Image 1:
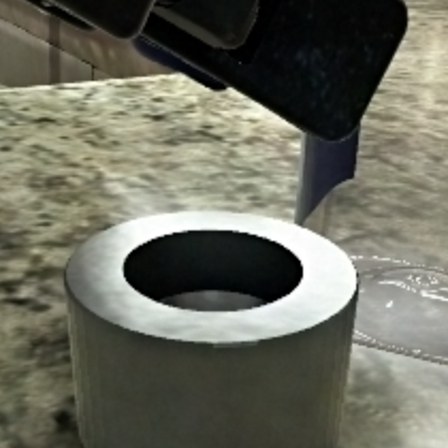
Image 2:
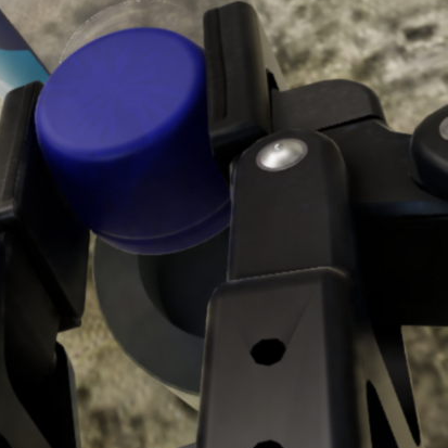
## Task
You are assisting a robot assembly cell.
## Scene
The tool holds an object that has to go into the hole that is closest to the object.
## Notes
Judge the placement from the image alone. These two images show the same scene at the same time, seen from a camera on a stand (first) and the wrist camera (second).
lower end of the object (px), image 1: (224, 78)
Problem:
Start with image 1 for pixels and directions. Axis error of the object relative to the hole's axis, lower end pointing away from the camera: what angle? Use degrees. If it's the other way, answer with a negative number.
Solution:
-7.4
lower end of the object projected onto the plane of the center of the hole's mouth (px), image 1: (221, 263)
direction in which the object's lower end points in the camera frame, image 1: [-0.30, 0.88, 0.36]
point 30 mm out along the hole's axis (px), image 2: (180, 192)
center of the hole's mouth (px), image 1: (215, 266)
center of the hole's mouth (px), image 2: (221, 252)
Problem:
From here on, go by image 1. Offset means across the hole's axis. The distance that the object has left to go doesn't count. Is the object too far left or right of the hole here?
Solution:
right
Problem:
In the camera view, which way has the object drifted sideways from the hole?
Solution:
To the right
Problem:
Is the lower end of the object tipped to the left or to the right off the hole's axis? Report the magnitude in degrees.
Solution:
13.8 deg left
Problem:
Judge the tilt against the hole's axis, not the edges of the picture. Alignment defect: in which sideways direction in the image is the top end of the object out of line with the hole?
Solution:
Right
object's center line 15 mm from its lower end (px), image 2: (138, 117)
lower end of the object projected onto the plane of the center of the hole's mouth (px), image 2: (215, 245)
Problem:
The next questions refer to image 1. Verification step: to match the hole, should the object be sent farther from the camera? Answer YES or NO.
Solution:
NO
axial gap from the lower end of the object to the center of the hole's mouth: 32.5 mm
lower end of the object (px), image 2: (169, 178)
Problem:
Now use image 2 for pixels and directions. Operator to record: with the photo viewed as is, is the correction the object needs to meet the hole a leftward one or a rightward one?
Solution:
Rightward
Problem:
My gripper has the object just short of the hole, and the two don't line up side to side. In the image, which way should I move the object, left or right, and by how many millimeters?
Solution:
Right, 0.9 mm
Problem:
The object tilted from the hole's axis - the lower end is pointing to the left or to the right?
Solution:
right
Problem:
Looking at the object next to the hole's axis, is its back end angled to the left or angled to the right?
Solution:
left
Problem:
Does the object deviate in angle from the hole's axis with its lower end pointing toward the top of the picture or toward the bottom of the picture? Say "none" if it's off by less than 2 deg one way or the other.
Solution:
down
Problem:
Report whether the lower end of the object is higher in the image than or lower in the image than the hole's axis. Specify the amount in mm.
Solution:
1.5 mm higher
